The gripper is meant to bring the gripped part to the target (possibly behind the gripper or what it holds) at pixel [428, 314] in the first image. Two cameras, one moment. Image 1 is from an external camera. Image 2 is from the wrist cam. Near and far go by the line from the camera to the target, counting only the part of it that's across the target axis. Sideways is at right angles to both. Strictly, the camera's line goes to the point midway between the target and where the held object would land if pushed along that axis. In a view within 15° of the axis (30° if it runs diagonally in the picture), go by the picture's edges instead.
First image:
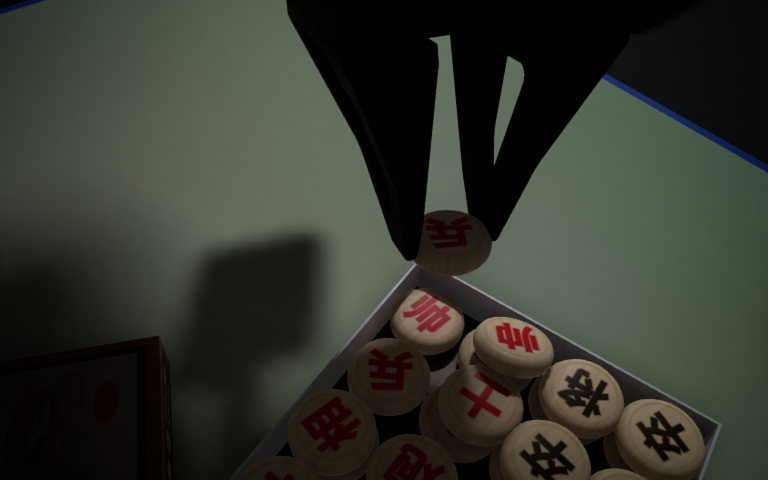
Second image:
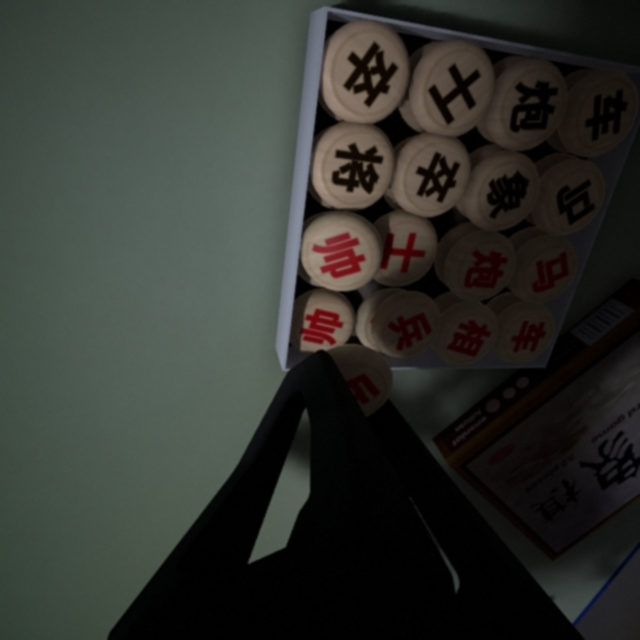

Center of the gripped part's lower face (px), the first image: (447,251)
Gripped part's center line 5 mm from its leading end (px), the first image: (448,239)
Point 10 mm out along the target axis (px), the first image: (431,298)
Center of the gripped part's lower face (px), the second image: (345,374)
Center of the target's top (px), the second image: (322,327)
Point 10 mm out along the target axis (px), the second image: (329,340)
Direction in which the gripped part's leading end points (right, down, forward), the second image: [-0.11, -0.56, 0.82]
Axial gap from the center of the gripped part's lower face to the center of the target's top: 35.1 mm
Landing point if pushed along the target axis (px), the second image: (319,322)
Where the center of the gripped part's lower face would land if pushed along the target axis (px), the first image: (435,314)

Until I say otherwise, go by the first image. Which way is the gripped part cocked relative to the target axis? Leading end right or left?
Right

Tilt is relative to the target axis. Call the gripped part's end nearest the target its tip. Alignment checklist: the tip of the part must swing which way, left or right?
left

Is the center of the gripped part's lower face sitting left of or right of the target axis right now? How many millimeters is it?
Right, 2.4 mm

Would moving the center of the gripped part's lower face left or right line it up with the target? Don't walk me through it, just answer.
Left

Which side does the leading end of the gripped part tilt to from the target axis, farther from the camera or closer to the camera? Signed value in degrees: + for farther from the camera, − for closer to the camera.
-8
